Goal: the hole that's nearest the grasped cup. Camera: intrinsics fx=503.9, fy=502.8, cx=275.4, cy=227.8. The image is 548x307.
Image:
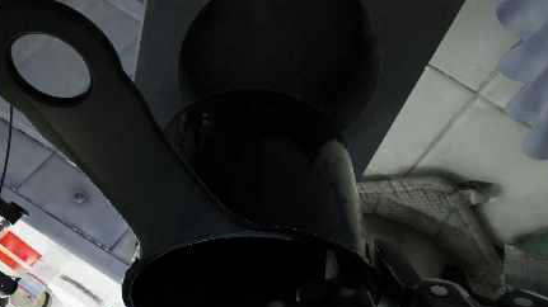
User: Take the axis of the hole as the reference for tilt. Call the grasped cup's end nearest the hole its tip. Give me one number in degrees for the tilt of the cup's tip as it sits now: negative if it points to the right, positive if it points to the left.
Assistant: -7.4°

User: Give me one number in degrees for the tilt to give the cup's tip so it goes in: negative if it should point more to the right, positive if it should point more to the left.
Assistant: +7.4°

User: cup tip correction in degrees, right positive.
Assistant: -7.4

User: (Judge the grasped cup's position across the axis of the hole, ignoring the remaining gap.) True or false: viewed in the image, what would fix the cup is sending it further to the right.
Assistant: True

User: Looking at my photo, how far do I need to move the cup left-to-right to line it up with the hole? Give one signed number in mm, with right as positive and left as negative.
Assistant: +15.9 mm

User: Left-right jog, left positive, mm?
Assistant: -15.9 mm

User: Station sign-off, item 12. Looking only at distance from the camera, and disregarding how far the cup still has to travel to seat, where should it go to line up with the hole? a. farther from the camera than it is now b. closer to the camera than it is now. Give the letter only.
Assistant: b

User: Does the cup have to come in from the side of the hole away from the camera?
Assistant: Yes

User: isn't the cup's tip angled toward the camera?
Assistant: yes

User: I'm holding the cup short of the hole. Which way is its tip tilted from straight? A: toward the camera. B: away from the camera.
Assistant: A

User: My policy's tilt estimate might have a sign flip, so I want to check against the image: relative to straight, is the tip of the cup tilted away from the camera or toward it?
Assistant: The tip is tilted toward the camera.
